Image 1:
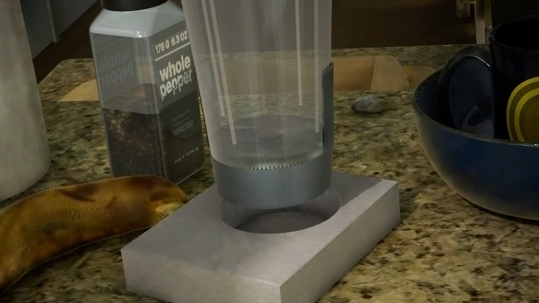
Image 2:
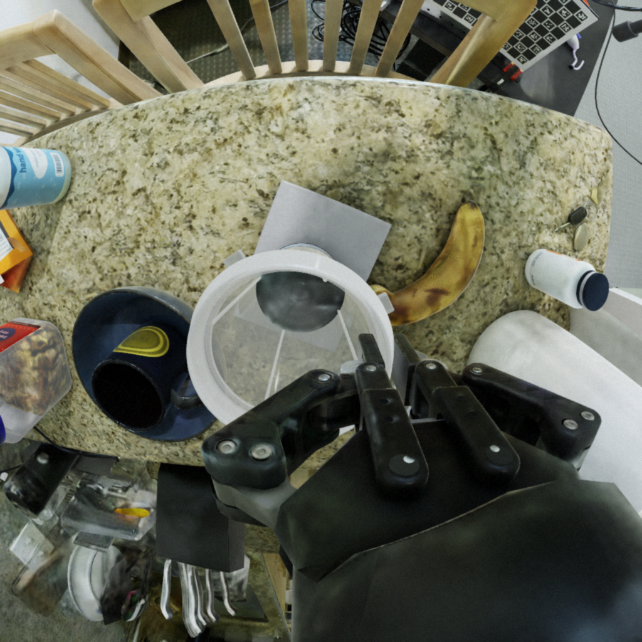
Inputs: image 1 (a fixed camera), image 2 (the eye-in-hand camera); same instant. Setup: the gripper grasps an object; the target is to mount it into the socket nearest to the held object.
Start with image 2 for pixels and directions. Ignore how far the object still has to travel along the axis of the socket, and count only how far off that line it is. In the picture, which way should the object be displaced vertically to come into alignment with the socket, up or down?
Down
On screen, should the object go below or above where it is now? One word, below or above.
below
